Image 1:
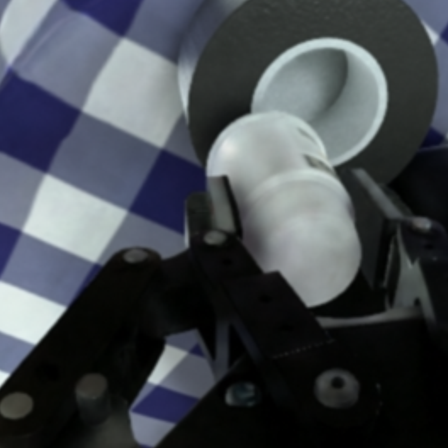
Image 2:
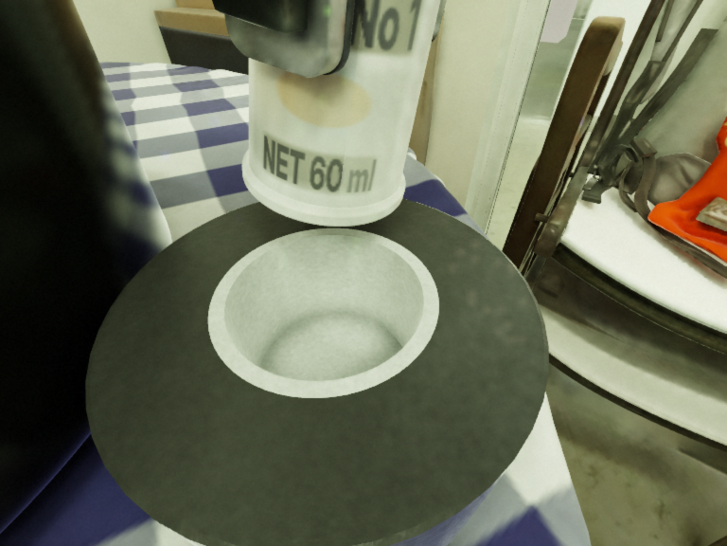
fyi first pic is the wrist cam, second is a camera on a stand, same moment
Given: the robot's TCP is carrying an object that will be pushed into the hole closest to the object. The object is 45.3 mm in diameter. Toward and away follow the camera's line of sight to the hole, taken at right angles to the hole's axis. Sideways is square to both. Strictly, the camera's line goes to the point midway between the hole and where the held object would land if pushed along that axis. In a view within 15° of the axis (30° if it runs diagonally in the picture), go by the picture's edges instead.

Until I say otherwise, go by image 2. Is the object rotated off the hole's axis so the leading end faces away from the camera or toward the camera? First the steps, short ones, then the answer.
If it were straight, the object would be seen about 63° from end-on
It's seen about 60° from end-on
Its back end leans 63 - 60 = 3° toward the camera, so its leading end points away from the camera
So: Away
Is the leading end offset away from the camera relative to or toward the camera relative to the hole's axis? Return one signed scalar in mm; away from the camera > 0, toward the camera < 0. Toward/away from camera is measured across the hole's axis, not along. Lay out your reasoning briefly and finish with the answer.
Image 2: leading end at (326, 178), hole at (325, 292)
Image 1: leading end at (266, 169), hole at (321, 107)
Let g be the gap along the axis, d the offset away from image 2's camera, and s the offset to the right in image 2
s ≈ 3.0 mm
In image 2 it looks 32.6 mm out along the axis: 0.7 g + 0.71 d - 0.02 s = 32.6
In image 1 it looks -29.9 mm across the axis (right is positive): -1.0 d - 0.01 s = -29.9
Solving: g = 16.4 mm, d = 29.9 mm
So: 29.9
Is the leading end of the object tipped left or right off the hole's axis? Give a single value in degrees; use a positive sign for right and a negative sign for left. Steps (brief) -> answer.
Leading end at (326, 178)
20 mm back along its center line: (334, 106)
If it were straight, that would be at (319, 103)
The difference has a component of 13.8 px right
At about 4.05 px/mm, that's 13.8 / 4.05 = 3.4 mm
Its back end leans asin(3.4 / 20) = 10° that way, so its leading end points left
So: -10
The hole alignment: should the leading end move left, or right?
Left
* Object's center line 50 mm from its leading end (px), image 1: (295, 230)
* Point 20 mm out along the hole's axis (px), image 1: (338, 130)
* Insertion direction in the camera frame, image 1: [-0.04, -0.50, 0.87]
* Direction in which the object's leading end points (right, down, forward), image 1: [0.02, -0.34, 0.94]
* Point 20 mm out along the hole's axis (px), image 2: (318, 227)
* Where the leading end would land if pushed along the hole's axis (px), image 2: (329, 225)
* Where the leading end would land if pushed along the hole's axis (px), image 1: (258, 148)
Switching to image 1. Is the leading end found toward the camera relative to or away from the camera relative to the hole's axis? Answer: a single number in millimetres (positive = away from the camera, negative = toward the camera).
1.5
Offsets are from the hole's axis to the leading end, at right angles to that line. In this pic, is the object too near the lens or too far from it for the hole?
Too far
